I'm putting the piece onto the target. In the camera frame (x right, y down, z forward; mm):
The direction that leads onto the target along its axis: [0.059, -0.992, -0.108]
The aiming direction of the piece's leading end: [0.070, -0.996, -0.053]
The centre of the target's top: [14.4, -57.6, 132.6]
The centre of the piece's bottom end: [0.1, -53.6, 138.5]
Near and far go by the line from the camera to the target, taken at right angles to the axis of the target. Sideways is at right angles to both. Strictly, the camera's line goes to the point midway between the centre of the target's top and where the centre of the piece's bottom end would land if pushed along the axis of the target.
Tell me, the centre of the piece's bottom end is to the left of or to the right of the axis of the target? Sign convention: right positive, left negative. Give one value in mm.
-14.2
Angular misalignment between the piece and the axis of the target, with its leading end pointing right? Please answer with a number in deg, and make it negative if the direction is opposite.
+1
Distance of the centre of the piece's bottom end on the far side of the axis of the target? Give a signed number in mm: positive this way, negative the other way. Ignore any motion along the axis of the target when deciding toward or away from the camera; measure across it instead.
+5.0
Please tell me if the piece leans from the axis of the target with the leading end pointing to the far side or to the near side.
far side
